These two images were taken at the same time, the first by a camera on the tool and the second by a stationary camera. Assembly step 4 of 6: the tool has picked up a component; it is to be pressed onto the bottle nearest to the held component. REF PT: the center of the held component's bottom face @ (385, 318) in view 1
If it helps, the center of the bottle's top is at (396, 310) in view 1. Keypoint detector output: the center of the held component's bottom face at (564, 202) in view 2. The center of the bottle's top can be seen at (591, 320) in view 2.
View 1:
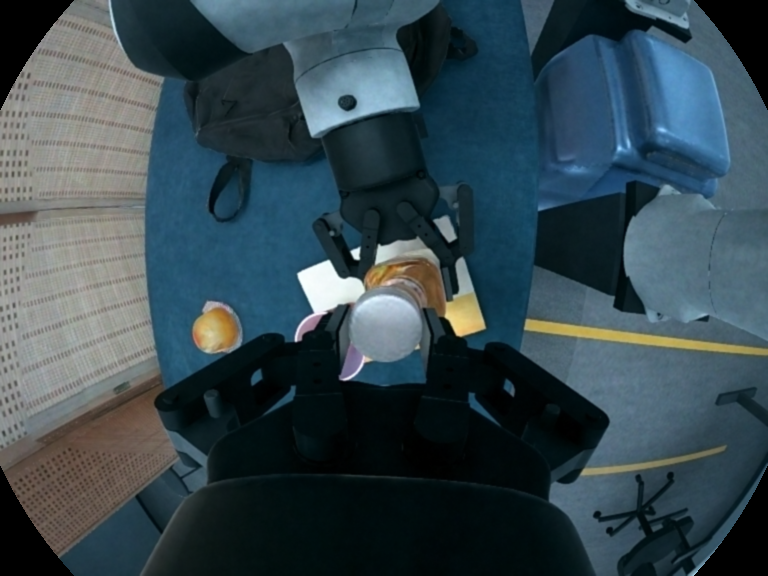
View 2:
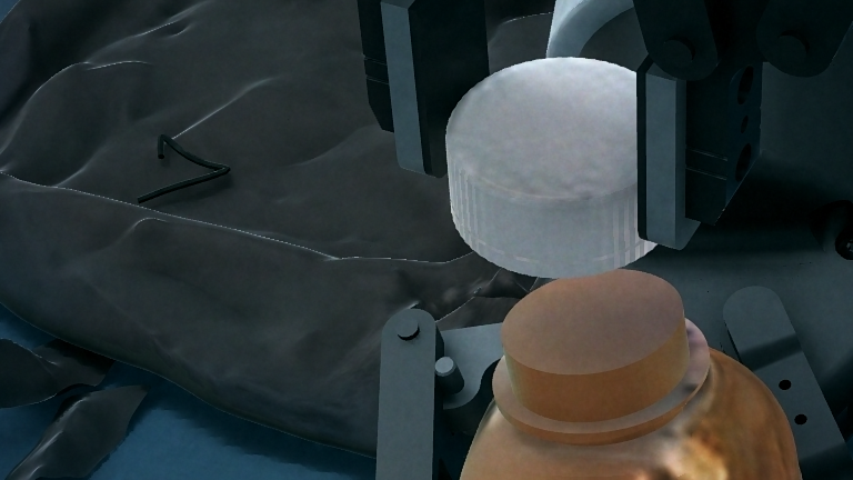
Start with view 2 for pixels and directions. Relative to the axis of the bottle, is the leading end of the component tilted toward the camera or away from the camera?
Away
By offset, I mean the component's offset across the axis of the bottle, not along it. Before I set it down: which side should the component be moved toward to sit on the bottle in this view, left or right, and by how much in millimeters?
Right, 0.7 millimeters
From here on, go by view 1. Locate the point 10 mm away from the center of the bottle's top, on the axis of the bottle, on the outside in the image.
(393, 315)
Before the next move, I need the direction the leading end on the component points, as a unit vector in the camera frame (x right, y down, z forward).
[0.02, -0.28, 0.96]
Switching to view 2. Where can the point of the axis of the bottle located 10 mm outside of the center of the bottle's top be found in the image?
(582, 272)
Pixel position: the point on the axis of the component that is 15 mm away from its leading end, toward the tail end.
(561, 134)
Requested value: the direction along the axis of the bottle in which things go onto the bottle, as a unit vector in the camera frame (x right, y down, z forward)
[0.19, 0.83, 0.52]
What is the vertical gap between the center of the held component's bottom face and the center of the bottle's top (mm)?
23.0 mm
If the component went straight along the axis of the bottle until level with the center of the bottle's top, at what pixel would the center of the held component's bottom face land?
(586, 313)
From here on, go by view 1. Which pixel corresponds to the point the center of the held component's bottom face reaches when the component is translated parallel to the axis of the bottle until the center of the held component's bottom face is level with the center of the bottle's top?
(393, 308)
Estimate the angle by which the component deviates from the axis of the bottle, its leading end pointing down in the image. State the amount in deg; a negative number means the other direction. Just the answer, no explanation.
-6
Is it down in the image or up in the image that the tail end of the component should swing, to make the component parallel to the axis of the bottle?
Up
